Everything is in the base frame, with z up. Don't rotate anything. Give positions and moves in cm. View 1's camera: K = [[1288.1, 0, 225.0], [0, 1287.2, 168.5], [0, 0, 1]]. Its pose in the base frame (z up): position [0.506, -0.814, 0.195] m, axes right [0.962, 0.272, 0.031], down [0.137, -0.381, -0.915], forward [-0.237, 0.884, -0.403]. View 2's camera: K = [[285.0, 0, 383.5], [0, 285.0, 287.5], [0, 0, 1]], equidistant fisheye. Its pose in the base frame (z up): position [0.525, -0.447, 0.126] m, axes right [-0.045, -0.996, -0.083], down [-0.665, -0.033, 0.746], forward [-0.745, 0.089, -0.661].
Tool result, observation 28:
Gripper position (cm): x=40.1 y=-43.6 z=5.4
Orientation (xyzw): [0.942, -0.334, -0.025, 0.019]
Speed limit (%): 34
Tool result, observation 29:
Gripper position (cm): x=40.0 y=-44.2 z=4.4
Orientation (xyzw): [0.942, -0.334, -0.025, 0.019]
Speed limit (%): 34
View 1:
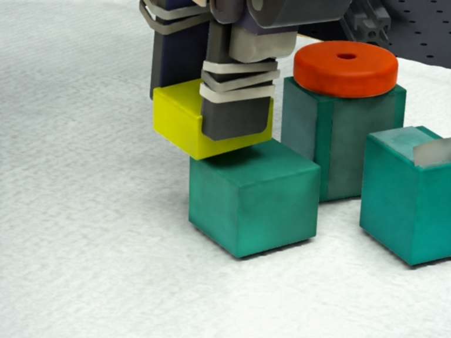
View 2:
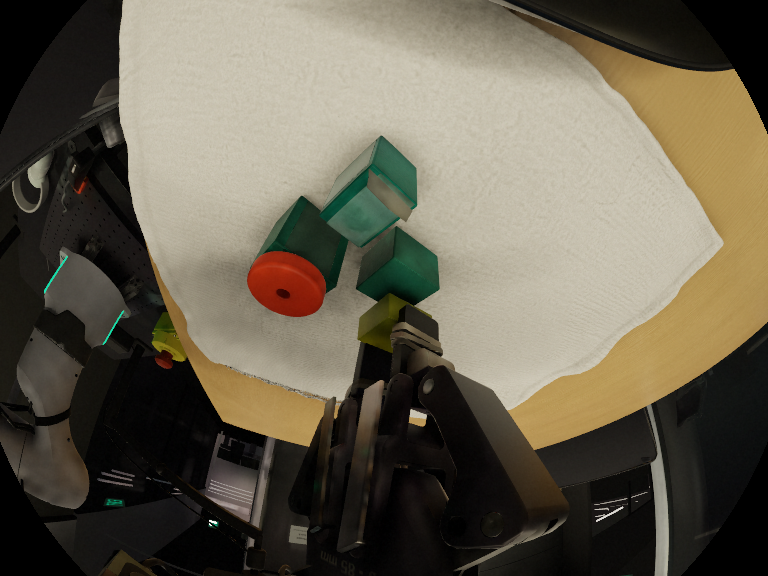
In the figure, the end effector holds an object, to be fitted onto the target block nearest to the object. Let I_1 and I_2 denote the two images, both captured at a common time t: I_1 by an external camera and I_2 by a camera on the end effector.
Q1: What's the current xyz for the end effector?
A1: x=40.0 y=-44.2 z=4.4
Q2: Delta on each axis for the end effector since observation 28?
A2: x=-0.1 y=-0.6 z=-1.0
